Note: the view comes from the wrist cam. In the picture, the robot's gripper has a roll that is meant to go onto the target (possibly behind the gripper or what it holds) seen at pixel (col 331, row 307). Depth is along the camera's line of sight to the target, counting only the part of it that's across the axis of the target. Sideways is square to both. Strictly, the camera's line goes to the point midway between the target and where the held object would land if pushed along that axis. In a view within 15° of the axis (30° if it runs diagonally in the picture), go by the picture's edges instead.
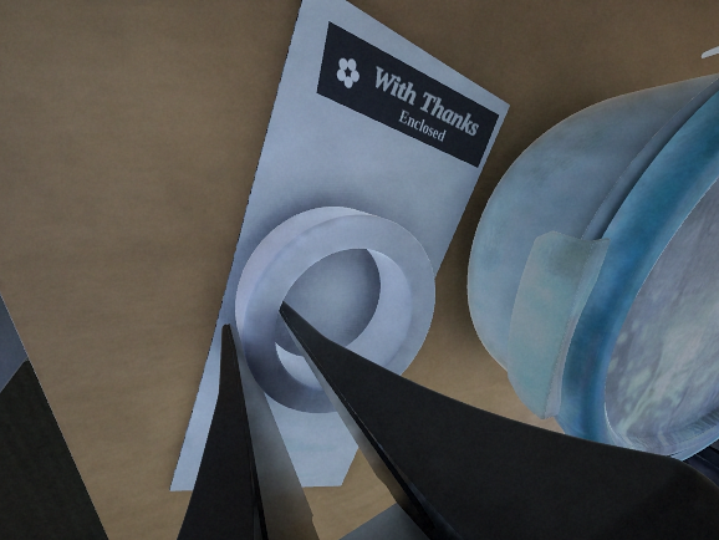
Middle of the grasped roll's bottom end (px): (324, 299)
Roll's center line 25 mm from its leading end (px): (348, 324)
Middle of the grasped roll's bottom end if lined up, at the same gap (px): (338, 315)
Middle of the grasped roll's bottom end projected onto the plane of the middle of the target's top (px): (317, 292)
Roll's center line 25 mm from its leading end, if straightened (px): (347, 325)
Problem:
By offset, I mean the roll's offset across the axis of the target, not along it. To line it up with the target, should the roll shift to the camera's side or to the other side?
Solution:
the other side
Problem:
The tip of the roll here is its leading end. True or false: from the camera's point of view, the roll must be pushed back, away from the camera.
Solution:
True
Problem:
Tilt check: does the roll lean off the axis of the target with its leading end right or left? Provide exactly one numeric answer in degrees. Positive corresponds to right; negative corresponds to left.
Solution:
-1
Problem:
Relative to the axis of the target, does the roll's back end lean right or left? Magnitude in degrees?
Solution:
Right, 1°
